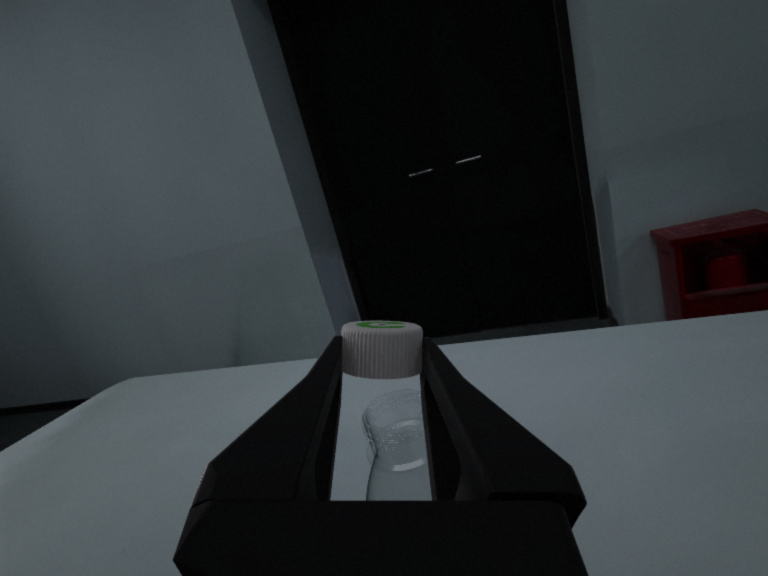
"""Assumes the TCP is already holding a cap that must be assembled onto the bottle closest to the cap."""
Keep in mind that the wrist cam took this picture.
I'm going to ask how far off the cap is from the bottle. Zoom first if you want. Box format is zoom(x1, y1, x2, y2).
zoom(300, 300, 500, 500)
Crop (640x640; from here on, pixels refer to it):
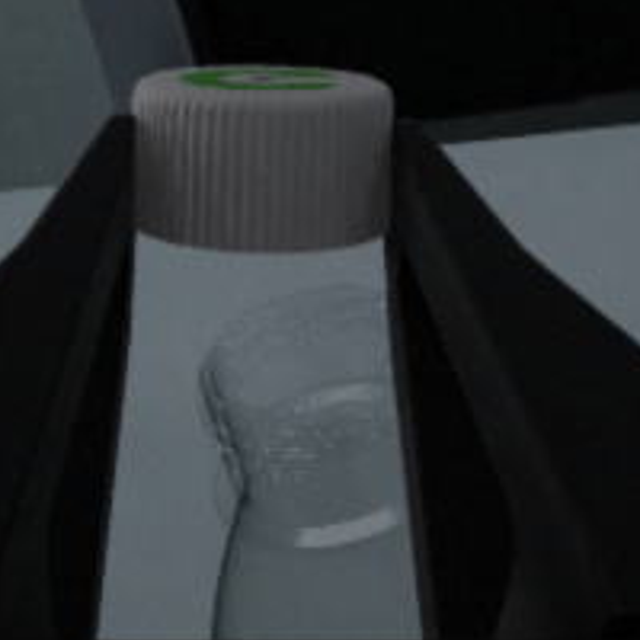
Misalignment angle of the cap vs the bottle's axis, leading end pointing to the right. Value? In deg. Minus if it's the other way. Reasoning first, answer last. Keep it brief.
Leading end at (260, 219)
10 mm back along its center line: (262, 137)
If it were straight, that would be at (239, 145)
The difference has a component of 24.8 px to the right
At about 8.4 px/mm, that's 24.8 / 8.4 = 3.0 mm
Its rear end leans asin(3.0 / 10) = 17° that way, so its leading end points to the left
Answer: -17
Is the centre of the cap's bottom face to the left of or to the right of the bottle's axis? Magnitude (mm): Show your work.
Leading end at (260, 219), bottle at (305, 344)
Gap along the axis ≈ 17.6 mm
Pushed straight on, it lands at (297, 345)
Its miss has a component of 7.7 px to the left
Scale that way ≈ 8.1 px/mm
Offset = 7.7 / 8.1 = 1.0 mm
Answer: 1.0 mm left
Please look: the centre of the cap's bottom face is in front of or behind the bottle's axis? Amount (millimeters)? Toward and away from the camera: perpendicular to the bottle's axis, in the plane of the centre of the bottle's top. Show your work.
Leading end at (260, 219), bottle at (305, 344)
Gap along the axis ≈ 17.6 mm
Pushed straight on, it lands at (297, 345)
Its miss has a component of 0.9 px away from the viewer
Scale that way ≈ 4.3 px/mm
Offset = 0.9 / 4.3 = 0.2 mm
Answer: 0.2 mm behind
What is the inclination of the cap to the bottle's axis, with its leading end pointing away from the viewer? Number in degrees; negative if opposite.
-11
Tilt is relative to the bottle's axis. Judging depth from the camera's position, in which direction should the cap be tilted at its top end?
Toward the camera's position
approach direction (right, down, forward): [0.26, 0.93, 0.25]
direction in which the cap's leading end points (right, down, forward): [-0.02, 1.00, 0.03]
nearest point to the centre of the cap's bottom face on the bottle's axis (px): (268, 218)
